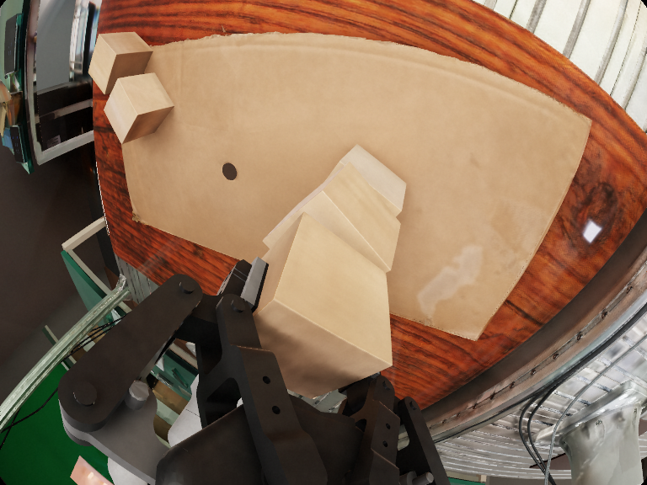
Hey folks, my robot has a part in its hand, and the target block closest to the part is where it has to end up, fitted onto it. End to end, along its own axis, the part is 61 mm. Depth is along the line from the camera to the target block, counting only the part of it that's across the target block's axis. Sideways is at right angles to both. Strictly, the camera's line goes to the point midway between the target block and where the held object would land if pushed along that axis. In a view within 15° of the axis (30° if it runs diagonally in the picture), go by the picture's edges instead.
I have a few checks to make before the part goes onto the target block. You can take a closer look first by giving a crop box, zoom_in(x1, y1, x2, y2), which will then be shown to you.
zoom_in(200, 150, 460, 410)
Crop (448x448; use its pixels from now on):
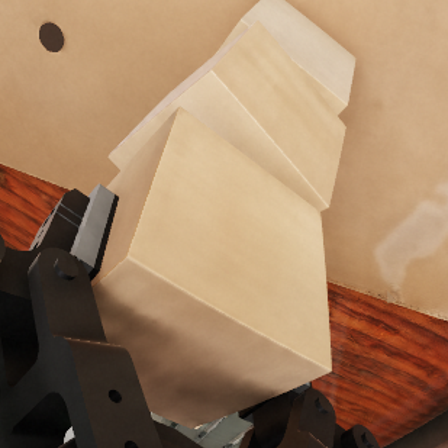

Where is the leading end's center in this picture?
[198, 212]

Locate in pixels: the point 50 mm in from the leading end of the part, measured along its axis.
[173, 333]

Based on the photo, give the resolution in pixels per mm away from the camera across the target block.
2.2

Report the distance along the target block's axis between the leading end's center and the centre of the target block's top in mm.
10.7 mm

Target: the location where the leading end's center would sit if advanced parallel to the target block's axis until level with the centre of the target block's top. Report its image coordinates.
[209, 194]

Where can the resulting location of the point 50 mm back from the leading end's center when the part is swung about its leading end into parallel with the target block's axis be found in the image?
[133, 322]

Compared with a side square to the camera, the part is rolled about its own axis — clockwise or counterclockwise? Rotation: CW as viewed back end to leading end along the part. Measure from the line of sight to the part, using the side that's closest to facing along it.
Clockwise

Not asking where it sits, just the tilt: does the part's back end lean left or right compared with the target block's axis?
Right

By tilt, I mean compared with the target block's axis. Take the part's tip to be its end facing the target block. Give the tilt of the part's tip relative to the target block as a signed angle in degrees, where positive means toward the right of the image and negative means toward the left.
-12°

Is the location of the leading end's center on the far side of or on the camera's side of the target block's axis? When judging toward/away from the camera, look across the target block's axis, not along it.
Far side

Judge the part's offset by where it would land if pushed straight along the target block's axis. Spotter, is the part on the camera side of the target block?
No

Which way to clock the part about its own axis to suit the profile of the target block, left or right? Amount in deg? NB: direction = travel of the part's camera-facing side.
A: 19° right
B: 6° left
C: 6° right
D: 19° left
C

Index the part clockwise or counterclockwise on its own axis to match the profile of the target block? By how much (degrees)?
Clockwise, 6°
